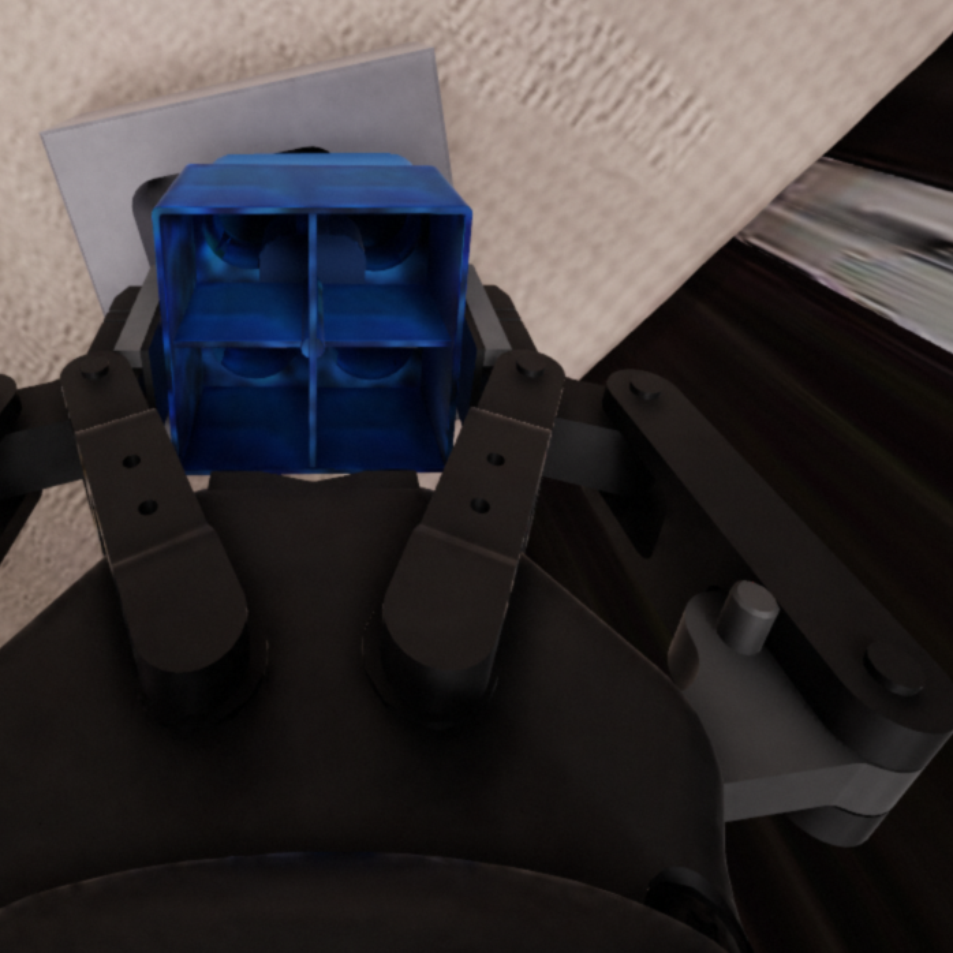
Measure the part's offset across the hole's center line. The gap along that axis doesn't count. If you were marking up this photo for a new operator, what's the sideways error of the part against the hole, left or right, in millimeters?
Right, 16.3 mm
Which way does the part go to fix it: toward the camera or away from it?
Away from the camera, 4.7 mm.
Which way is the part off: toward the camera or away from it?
Toward the camera, 4.7 mm.
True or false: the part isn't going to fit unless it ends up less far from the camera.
False
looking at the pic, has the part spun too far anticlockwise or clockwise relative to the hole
clockwise
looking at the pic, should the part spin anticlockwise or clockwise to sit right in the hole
anticlockwise
